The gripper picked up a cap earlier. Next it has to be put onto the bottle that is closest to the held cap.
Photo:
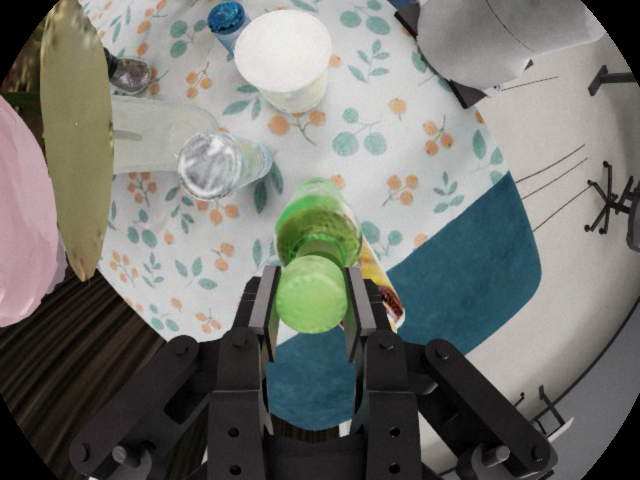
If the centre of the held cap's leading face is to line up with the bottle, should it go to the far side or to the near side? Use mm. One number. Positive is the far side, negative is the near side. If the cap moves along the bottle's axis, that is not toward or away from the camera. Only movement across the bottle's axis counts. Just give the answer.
2.6
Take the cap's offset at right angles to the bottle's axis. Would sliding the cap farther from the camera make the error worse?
No
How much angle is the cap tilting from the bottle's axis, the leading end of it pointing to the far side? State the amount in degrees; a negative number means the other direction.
1
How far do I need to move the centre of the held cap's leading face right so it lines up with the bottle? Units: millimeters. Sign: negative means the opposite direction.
3.0
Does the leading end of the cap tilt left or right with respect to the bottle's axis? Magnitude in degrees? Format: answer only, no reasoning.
1° right
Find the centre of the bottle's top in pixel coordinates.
[318, 274]
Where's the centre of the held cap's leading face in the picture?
[312, 284]
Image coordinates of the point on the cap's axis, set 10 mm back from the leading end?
[311, 296]
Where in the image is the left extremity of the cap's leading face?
[280, 284]
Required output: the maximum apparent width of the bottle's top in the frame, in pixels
51
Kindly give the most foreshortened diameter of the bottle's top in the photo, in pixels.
45
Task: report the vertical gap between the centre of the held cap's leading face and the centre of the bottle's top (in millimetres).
14.9
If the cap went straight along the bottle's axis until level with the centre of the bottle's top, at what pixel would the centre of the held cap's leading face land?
[312, 270]
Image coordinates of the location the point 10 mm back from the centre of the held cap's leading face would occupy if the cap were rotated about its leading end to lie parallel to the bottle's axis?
[311, 296]
